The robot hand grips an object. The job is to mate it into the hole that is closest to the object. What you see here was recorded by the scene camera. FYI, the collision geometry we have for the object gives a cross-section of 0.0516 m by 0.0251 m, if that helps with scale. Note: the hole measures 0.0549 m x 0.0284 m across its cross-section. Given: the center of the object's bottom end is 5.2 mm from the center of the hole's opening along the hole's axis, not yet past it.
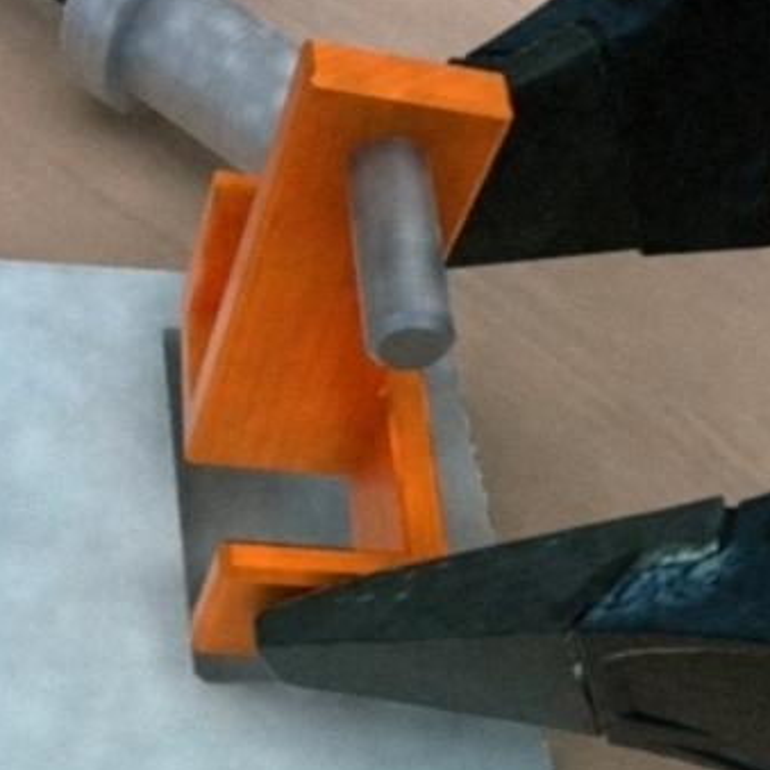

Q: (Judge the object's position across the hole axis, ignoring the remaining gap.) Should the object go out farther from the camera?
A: Yes
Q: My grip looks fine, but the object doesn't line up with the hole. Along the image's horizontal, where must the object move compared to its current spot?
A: To the right of it.
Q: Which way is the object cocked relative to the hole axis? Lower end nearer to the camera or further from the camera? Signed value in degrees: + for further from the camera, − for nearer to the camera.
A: 4
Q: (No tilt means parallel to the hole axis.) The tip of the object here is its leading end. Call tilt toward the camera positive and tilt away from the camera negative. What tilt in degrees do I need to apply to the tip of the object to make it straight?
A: +4°
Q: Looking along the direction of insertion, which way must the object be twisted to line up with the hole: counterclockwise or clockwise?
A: counterclockwise
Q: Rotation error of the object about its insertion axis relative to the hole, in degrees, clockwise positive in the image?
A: +2
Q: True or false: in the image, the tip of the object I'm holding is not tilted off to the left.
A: False
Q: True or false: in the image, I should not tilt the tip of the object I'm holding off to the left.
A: True
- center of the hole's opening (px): [290, 492]
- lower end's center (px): [285, 473]
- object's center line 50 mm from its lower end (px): [406, 185]
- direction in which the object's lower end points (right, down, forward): [-0.32, 0.55, 0.78]
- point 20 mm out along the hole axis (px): [322, 386]
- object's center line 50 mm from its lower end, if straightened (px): [381, 154]
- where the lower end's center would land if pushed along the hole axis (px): [278, 499]
